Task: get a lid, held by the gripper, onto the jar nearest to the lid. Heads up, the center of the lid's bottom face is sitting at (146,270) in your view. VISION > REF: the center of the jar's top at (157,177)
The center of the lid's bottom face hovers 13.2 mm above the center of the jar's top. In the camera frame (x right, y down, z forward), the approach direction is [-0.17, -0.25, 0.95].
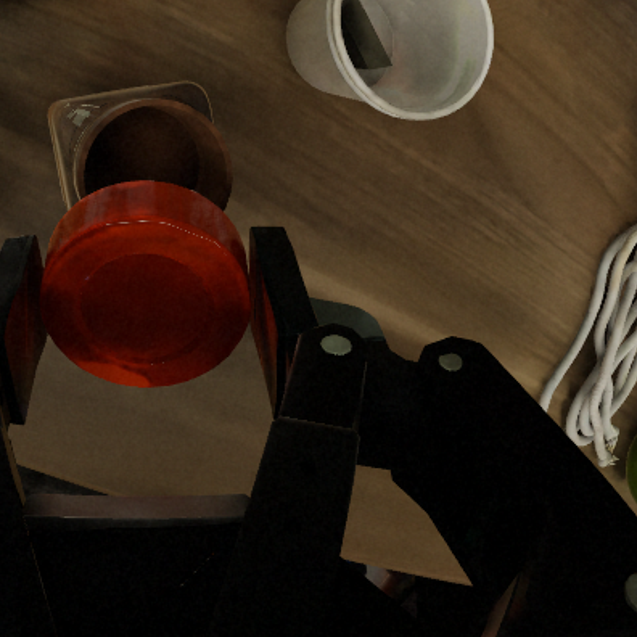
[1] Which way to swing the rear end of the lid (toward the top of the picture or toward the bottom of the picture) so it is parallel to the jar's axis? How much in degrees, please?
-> 18° up
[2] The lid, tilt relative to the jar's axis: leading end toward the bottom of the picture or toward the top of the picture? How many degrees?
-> 18° up
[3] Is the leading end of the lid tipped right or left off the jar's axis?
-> right
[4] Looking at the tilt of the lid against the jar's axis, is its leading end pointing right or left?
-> right
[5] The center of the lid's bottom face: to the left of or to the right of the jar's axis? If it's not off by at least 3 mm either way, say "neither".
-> left
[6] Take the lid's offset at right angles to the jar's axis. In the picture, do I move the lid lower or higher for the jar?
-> Move it higher in the picture.
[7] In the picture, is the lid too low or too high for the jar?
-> It's too low in the picture.
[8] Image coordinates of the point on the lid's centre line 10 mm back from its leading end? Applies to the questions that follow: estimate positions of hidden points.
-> (145,296)
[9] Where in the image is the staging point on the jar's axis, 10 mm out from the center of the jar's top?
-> (164,182)
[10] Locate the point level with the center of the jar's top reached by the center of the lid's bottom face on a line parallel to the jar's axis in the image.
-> (137,256)
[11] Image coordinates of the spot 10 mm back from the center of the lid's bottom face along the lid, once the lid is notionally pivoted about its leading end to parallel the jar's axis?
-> (154,282)
